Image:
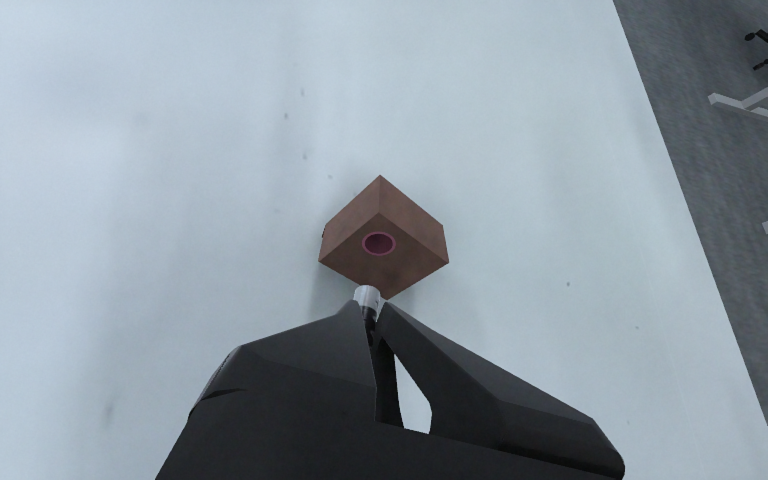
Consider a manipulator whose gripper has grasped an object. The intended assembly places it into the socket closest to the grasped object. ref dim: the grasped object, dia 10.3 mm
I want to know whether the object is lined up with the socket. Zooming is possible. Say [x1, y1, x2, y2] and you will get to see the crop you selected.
[310, 200, 450, 340]
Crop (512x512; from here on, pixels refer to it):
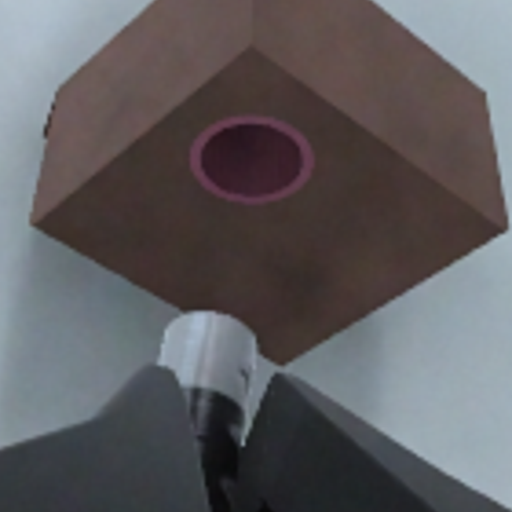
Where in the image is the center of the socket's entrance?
(251, 161)
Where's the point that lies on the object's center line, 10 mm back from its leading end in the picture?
(198, 409)
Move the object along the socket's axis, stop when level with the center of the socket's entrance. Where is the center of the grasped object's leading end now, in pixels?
(221, 193)
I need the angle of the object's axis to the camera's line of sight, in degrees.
53
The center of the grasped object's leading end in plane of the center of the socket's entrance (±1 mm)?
no
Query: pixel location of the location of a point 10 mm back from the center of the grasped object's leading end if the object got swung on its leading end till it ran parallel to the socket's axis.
(207, 410)
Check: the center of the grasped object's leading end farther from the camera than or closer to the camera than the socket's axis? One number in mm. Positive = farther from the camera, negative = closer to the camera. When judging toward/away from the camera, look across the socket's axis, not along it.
+6
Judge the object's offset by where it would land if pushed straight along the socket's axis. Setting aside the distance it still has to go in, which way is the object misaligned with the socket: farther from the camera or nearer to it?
Farther
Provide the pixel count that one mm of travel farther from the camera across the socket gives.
5.9
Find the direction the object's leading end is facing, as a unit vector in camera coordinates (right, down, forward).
[0.11, -0.69, 0.72]
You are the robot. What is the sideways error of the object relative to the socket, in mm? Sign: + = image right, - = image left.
-4 mm
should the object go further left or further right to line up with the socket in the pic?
further right
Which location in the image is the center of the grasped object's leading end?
(212, 333)
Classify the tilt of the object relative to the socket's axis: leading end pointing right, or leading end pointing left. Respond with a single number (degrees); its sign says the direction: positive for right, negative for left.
+6
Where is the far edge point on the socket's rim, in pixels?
(249, 196)
